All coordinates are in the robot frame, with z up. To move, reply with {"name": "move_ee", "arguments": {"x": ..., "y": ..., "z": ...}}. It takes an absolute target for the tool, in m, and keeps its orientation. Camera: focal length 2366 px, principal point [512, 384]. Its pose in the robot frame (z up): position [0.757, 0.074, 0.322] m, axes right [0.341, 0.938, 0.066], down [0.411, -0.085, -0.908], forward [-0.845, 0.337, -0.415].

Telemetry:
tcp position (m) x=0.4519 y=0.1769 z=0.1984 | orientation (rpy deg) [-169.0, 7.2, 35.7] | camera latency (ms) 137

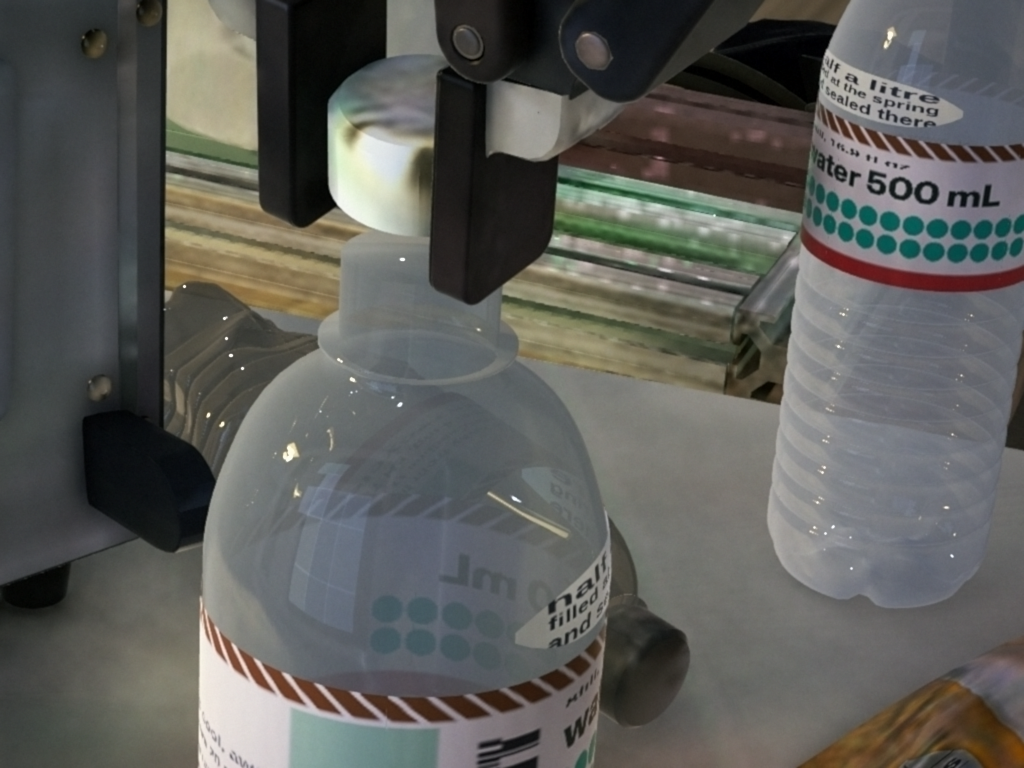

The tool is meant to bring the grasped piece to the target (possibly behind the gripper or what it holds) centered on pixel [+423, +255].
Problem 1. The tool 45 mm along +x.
{"name": "move_ee", "arguments": {"x": 0.4969, "y": 0.1769, "z": 0.1984}}
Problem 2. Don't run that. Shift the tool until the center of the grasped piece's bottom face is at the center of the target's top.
{"name": "move_ee", "arguments": {"x": 0.4523, "y": 0.1775, "z": 0.1870}}
